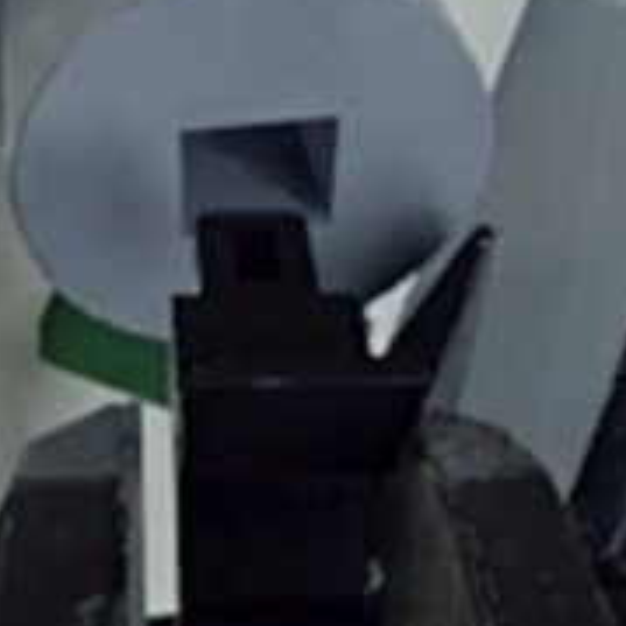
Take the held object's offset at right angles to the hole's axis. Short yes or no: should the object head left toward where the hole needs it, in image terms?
No
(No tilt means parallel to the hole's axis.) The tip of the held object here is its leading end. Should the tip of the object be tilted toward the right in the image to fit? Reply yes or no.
no
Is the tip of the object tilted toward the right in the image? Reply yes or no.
yes
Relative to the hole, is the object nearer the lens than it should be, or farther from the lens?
Nearer
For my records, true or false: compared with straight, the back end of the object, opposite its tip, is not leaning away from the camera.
True
